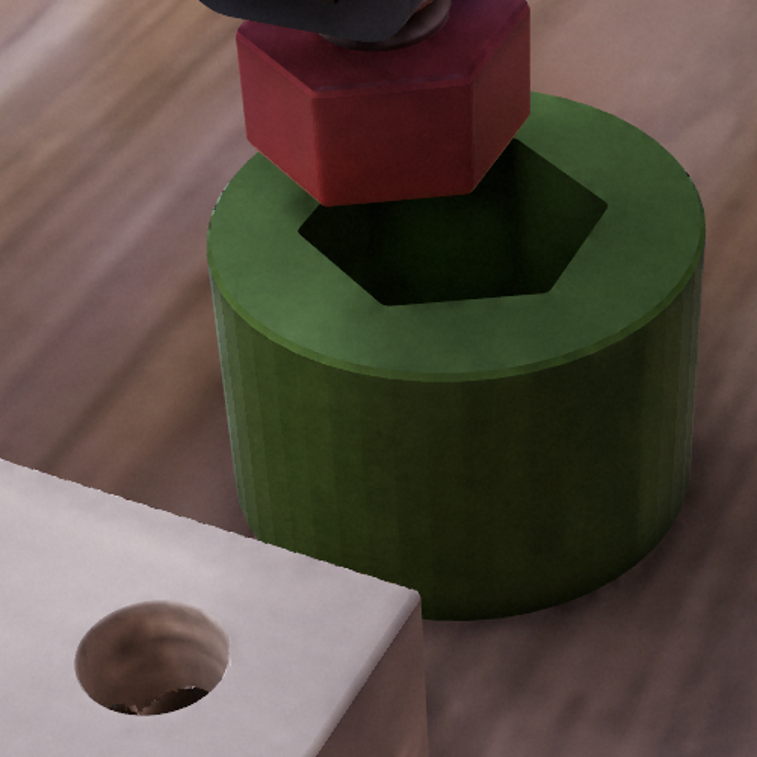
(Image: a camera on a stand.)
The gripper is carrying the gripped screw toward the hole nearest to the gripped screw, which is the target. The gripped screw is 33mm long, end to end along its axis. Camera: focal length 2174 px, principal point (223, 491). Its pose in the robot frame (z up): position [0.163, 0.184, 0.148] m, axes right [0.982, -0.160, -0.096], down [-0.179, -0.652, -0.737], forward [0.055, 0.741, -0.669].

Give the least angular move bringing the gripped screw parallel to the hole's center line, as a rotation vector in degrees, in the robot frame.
[-1, 0, 0]
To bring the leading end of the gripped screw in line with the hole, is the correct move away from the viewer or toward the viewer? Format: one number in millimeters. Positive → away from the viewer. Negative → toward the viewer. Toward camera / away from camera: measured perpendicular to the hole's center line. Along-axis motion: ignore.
-3.1
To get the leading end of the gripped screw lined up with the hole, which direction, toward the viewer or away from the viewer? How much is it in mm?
toward, 3.1 mm
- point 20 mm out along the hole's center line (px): (446, 28)
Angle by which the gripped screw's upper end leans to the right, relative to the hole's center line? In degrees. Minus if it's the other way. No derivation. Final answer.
0
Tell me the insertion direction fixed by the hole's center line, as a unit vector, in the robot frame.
[0.00, 0.00, -1.00]
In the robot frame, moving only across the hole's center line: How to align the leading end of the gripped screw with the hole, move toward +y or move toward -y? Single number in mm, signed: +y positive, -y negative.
-4.1
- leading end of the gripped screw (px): (388, 131)
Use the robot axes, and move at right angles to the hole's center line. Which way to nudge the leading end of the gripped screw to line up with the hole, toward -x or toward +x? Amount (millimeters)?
+x, 4.8 mm
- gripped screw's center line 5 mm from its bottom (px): (385, 85)
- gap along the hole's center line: 7.8 mm
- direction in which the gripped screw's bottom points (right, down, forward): [0.10, 0.73, 0.68]
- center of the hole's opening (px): (452, 218)
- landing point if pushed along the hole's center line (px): (391, 202)
